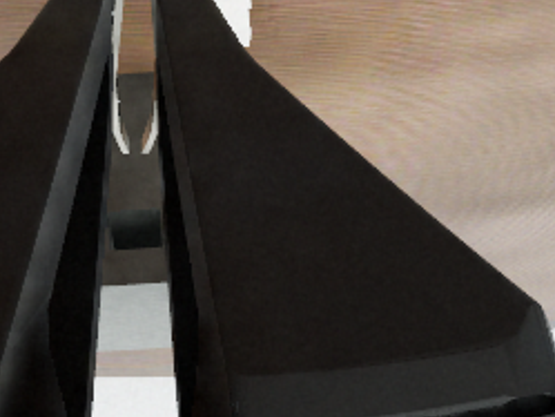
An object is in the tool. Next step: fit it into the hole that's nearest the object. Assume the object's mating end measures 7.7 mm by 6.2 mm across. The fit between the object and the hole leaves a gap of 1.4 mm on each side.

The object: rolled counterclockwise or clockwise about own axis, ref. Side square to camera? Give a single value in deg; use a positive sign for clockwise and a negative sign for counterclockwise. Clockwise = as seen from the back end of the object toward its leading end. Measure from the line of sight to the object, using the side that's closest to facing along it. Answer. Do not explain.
-1
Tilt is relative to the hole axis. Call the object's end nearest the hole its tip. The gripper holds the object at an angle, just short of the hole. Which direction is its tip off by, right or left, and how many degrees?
Left, 3 degrees
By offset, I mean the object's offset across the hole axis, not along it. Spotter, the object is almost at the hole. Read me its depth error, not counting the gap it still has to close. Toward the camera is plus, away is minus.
+1.8 mm
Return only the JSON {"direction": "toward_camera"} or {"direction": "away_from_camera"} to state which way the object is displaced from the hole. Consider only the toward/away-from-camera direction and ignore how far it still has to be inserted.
{"direction": "toward_camera"}
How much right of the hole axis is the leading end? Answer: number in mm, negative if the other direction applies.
2.0
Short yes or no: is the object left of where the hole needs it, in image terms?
No
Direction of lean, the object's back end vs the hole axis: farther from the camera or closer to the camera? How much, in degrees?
Closer, 2 deg
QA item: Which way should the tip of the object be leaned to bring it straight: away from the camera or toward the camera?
The tip should be leaned 2° toward the camera.
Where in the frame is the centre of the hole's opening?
(134, 229)
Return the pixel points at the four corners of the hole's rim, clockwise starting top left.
(107, 211), (159, 207), (162, 247), (109, 250)
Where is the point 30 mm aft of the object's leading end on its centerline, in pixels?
(135, 43)
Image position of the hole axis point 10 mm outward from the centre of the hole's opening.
(131, 208)
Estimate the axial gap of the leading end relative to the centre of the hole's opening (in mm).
36.9 mm
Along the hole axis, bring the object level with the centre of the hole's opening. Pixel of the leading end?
(145, 236)
